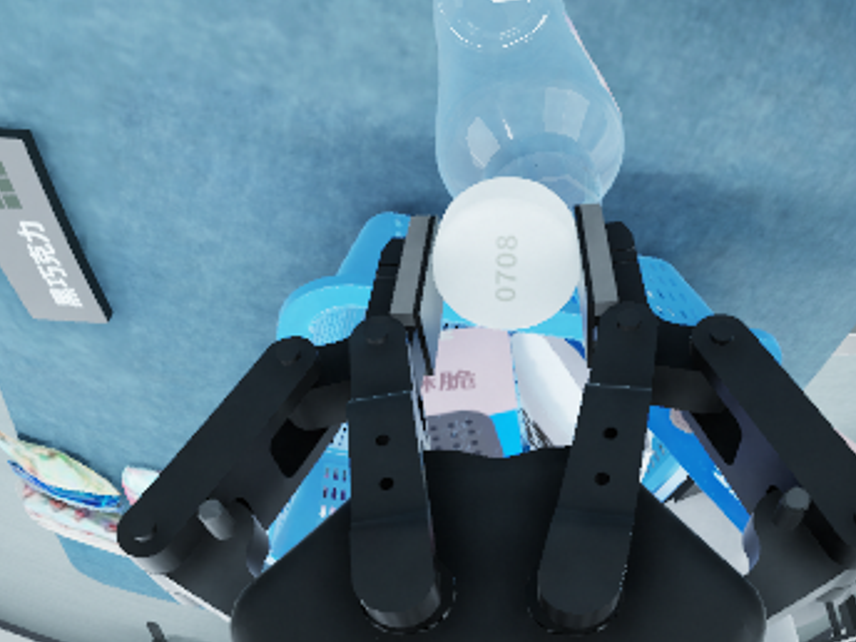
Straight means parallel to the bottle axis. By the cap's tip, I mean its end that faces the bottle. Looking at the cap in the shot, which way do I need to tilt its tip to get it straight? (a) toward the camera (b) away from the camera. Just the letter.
a
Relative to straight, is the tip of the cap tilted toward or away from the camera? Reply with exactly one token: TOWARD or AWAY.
AWAY
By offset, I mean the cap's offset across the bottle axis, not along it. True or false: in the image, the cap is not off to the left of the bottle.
False
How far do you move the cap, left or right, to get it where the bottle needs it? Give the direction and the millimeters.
11.2 mm right
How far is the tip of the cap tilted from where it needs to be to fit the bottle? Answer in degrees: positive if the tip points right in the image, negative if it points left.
+4°
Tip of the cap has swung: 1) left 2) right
2
